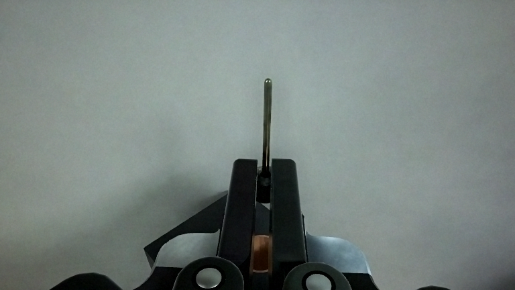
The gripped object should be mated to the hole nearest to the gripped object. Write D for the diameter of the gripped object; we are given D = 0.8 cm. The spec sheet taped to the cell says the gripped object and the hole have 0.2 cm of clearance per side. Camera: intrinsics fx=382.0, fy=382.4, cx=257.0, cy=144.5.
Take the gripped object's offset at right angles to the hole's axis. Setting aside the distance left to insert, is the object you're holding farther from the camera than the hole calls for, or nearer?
Farther
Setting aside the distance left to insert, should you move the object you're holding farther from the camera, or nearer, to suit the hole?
Nearer
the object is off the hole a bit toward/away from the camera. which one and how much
away, 7.9 mm
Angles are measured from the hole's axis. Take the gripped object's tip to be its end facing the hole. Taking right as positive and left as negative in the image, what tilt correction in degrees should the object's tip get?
2.9°
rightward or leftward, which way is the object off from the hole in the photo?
rightward
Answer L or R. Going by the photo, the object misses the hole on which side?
R
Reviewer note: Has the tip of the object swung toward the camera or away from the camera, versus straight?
The tip has swung 4.7° away from the camera.
